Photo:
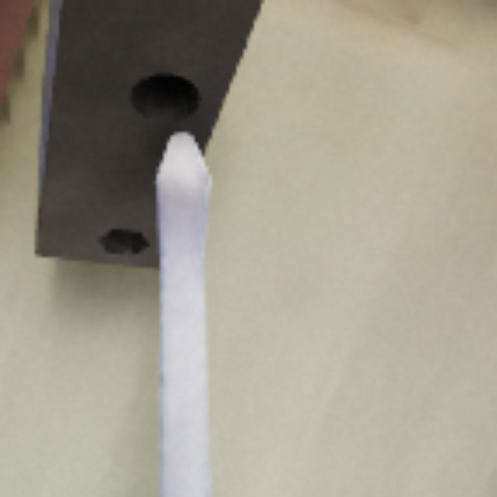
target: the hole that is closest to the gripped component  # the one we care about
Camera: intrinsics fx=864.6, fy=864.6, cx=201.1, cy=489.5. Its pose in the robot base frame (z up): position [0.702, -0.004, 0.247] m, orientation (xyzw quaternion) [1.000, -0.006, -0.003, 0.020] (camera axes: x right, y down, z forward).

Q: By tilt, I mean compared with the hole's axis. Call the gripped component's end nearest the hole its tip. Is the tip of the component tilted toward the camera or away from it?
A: away
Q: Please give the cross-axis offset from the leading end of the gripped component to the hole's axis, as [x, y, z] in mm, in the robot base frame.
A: [-2.4, 2.0, 6.6]
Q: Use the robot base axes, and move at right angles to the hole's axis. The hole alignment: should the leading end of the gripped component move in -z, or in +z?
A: +z
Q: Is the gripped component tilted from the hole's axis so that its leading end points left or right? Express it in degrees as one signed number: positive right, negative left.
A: 0.0
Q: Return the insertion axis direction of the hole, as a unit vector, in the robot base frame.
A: [0.00, 0.96, -0.29]
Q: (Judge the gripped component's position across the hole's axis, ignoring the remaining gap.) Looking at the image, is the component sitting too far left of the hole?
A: No
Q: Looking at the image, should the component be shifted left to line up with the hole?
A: Yes
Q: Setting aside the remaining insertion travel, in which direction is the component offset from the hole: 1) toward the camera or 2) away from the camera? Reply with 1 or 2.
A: 2
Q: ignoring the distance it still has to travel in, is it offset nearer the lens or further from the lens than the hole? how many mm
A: further from the lens, 6.8 mm
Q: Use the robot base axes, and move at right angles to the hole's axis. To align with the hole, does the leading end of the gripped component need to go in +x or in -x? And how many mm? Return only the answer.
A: -x, 2.4 mm
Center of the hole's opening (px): (165, 99)
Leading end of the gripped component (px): (182, 140)
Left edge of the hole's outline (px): (129, 98)
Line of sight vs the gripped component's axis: 49.2°
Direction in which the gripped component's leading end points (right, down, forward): [-0.01, -0.95, 0.32]
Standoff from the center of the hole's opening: 2.4 mm
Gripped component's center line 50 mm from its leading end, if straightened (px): (183, 435)
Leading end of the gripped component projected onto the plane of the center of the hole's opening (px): (182, 128)
